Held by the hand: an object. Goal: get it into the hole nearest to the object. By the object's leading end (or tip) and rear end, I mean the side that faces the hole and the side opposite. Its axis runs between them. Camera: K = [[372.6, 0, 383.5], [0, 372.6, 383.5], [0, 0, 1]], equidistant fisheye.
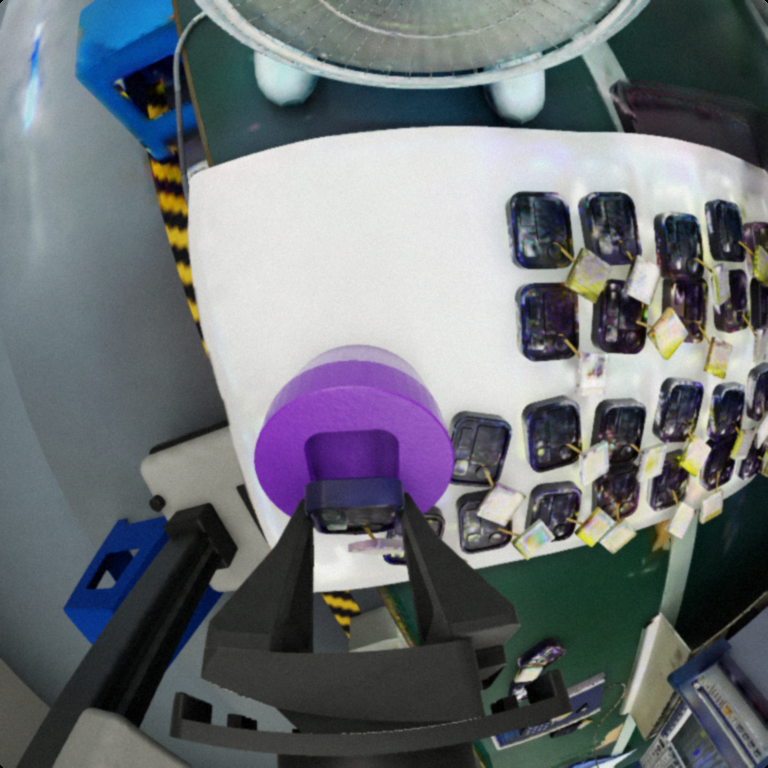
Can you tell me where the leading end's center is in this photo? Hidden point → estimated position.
(355, 495)
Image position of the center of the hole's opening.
(354, 474)
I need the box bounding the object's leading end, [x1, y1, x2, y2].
[301, 473, 404, 511]
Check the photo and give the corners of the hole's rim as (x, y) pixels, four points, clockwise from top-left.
(300, 433), (399, 427), (399, 507), (317, 511)
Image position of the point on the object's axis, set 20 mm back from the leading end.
(357, 539)
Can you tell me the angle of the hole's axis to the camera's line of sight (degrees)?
43°
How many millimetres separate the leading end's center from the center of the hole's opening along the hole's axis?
13.5 mm
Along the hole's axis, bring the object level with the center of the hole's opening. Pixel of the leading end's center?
(354, 474)
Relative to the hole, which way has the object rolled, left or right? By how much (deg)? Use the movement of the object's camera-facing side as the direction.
Right, 2°
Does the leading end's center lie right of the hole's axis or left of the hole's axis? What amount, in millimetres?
Right, 0.4 mm
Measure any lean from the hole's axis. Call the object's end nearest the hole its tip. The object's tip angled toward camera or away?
toward
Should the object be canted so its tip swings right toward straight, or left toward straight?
Right
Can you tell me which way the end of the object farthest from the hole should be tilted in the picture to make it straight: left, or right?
Left
